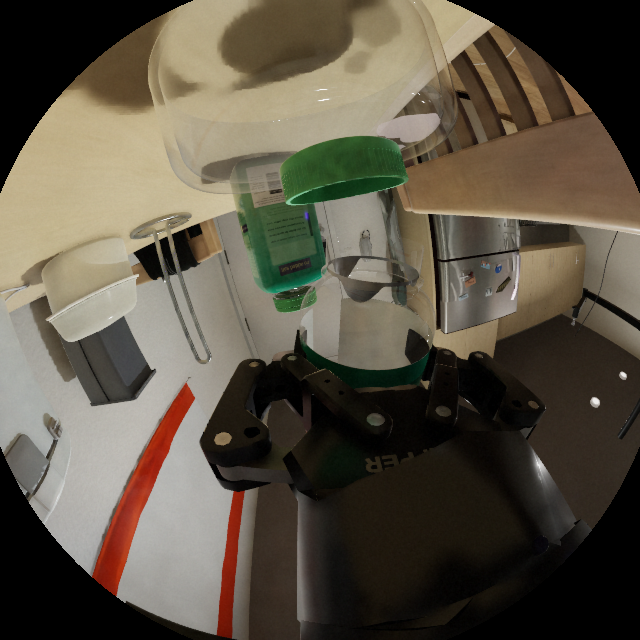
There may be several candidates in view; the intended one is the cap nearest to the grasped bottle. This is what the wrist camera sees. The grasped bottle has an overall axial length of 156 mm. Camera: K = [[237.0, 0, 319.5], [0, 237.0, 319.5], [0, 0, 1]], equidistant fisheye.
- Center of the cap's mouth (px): (346, 190)
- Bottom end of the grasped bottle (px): (375, 239)
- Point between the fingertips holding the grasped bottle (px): (357, 336)
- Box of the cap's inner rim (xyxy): [289, 176, 404, 202]
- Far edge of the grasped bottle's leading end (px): (373, 233)
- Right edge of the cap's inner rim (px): (403, 181)
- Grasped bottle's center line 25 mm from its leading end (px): (371, 285)
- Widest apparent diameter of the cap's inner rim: 117 px
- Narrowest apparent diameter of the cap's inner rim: 16 px
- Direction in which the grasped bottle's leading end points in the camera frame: [0.00, -0.87, -0.49]
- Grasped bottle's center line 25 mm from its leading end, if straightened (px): (382, 286)
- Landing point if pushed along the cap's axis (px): (365, 188)
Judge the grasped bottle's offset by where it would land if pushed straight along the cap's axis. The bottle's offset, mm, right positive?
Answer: 9 mm
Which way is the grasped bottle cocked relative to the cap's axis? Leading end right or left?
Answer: Right
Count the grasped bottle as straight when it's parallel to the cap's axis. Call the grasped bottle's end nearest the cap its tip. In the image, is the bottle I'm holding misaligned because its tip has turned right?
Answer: Yes
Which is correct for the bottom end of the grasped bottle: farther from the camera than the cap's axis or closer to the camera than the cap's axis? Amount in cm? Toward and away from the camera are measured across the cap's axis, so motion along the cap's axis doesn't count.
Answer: Can't tell exactly from this view: somewhere between 0.1 cm farther and 1.6 cm farther. I'd look again from closer, or from another side.
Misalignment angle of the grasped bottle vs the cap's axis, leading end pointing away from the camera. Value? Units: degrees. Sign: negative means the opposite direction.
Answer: -5
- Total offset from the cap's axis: 1.1 cm
